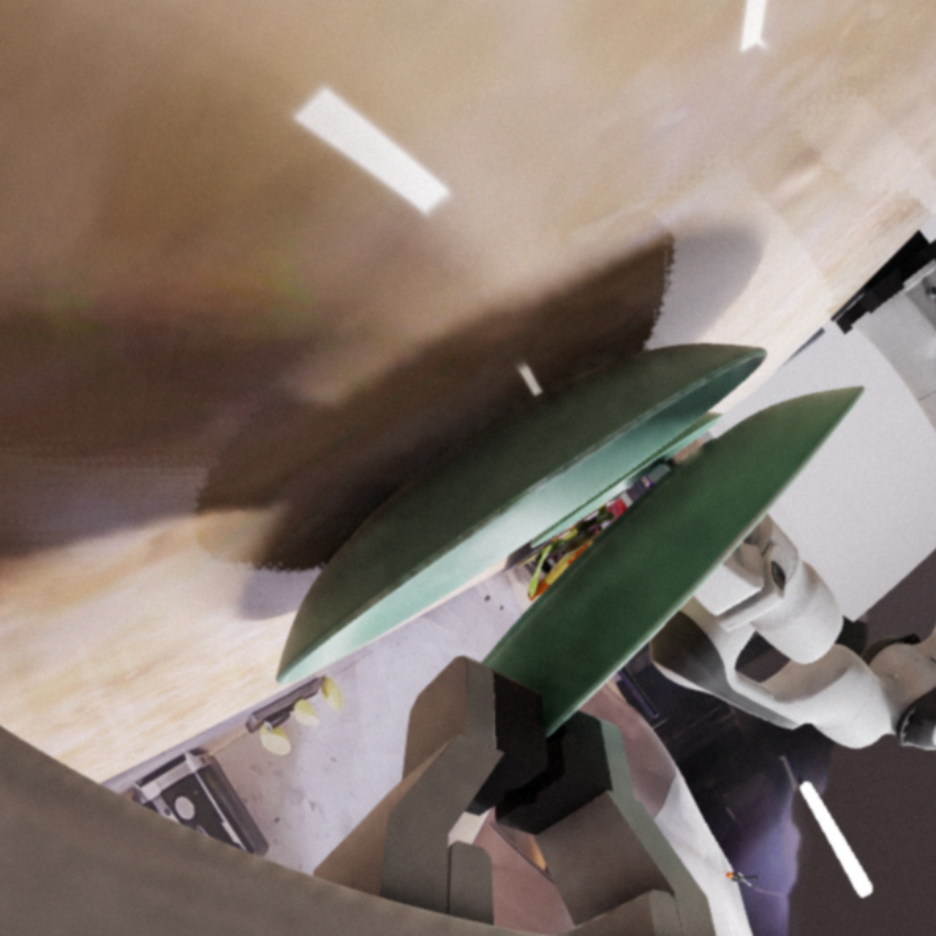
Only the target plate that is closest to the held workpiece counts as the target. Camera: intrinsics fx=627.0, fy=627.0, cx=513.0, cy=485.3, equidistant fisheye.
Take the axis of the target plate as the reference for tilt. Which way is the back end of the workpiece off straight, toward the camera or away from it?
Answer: Toward the camera, by 11.0°.
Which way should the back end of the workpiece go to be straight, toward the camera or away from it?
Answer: Away from the camera, by 11.0°.
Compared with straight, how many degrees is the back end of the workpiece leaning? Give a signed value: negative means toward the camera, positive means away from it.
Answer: -11.0°
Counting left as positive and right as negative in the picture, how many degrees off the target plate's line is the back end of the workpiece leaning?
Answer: -10.7°
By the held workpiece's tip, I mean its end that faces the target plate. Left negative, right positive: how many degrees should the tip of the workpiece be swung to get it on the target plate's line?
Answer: 10.7°
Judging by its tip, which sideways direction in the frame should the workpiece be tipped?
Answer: Right
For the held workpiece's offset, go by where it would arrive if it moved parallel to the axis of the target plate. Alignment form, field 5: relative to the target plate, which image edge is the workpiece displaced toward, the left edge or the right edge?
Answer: Right edge
